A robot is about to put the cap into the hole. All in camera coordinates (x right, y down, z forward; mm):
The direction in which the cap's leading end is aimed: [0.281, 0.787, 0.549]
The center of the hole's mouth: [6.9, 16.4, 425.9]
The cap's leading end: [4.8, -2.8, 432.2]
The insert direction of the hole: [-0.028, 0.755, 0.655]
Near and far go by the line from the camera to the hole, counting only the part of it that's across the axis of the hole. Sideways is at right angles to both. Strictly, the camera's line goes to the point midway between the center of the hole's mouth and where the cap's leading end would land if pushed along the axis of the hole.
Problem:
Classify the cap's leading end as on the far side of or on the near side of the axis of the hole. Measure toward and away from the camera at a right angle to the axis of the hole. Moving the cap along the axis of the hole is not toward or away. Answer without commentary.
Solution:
Far side

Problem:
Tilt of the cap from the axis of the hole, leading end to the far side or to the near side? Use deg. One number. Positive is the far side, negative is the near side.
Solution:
-5

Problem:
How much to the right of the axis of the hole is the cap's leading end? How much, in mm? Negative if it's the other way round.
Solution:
-3.1

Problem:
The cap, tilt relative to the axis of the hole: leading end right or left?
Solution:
Right
